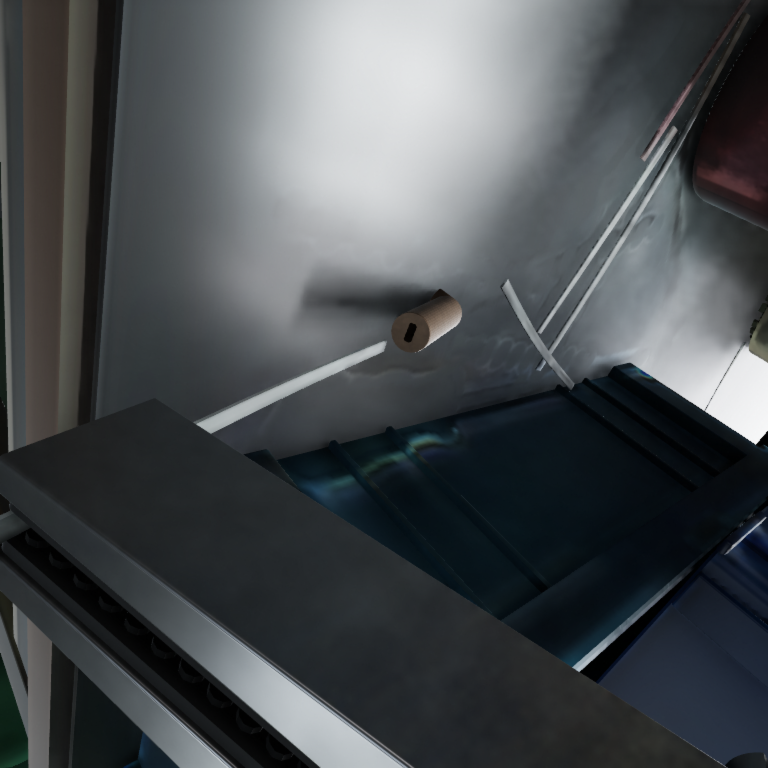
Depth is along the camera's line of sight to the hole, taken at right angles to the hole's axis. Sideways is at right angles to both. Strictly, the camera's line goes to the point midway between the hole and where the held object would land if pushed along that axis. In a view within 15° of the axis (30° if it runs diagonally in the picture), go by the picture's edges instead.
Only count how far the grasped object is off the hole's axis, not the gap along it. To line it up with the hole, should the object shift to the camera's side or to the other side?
the camera's side

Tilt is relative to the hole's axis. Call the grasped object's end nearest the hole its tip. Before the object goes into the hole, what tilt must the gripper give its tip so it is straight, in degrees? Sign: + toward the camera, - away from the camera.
-4°

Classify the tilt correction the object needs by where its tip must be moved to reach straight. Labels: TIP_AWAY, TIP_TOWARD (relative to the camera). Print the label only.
TIP_AWAY

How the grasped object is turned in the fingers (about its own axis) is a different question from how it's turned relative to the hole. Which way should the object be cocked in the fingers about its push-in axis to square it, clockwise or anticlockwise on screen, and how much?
clockwise, 7°

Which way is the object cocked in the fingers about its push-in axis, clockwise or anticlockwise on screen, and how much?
anticlockwise, 7°

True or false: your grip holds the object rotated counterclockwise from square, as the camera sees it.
True
